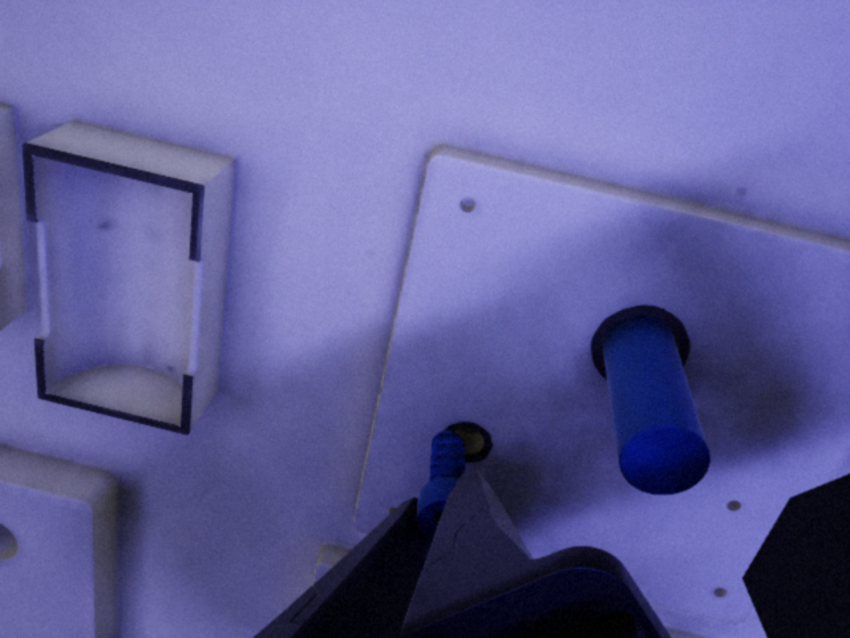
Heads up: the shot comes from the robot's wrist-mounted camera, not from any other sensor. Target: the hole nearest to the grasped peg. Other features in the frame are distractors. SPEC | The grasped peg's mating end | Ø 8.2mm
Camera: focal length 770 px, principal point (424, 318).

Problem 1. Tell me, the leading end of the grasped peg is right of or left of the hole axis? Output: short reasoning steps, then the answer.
Leading end at (448, 444), hole at (466, 442)
Gap along the axis ≈ 3.4 mm
Pushed straight in, it lands at (449, 436)
Its miss has a component of 18.0 px left
Scale that way ≈ 3.97 px/mm
Offset = 18.0 / 3.97 = 4.5 mm
Final answer: left

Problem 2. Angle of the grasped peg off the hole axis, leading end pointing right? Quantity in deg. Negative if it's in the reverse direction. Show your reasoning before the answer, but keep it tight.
Leading end at (448, 444)
20 mm back along its center line: (446, 497)
If it were straight, that would be at (439, 498)
The difference has a component of 7.6 px right
At about 4.44 px/mm, that's 7.6 / 4.44 = 1.7 mm
Its rear end leans asin(1.7 / 20) = 5° that way, so its leading end points left
Final answer: -5

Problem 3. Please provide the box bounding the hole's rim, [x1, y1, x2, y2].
[449, 428, 484, 456]

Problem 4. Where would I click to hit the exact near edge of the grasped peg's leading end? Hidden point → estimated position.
(450, 430)

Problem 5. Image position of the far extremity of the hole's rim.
(464, 456)

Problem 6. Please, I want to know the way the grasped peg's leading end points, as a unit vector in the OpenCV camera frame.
[0.04, -0.46, 0.89]

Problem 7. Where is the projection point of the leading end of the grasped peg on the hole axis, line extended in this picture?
(465, 450)

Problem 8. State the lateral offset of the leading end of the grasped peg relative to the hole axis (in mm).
4.7
